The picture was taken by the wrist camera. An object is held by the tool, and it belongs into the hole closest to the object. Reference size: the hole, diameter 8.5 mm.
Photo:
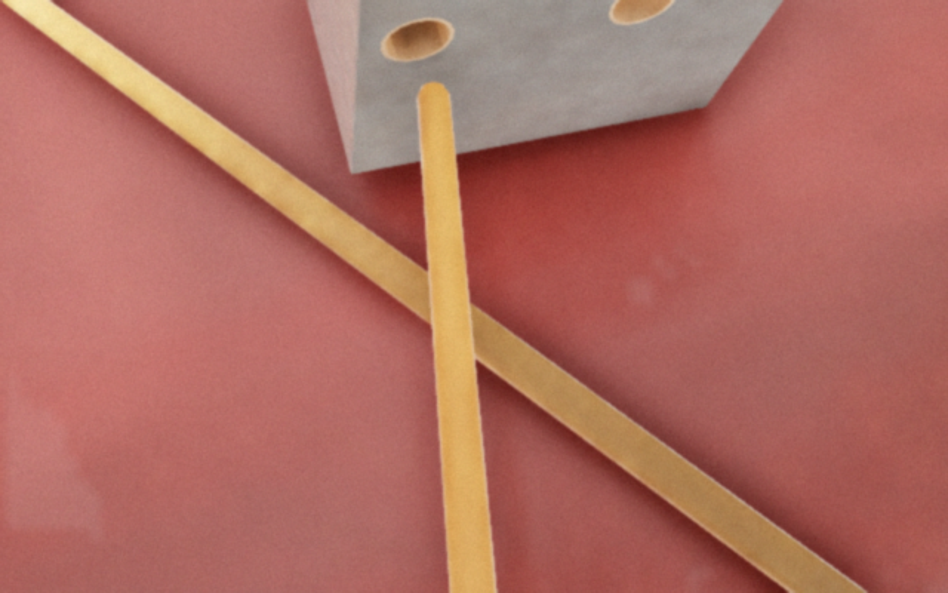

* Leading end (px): (432, 87)
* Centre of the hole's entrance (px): (417, 40)
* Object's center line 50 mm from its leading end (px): (463, 476)
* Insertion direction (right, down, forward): [-0.26, -0.93, 0.26]
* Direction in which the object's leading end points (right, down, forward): [-0.08, -0.96, 0.27]
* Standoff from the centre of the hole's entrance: 5 mm
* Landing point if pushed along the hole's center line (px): (422, 52)

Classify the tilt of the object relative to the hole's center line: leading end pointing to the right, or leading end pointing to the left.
Right

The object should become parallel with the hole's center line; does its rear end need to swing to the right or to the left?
Right

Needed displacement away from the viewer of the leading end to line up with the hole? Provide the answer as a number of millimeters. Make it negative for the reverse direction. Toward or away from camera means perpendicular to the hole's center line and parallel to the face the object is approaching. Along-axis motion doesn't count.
-3

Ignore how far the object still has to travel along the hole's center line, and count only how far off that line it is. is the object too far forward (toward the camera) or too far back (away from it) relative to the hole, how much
too far back, 3 mm
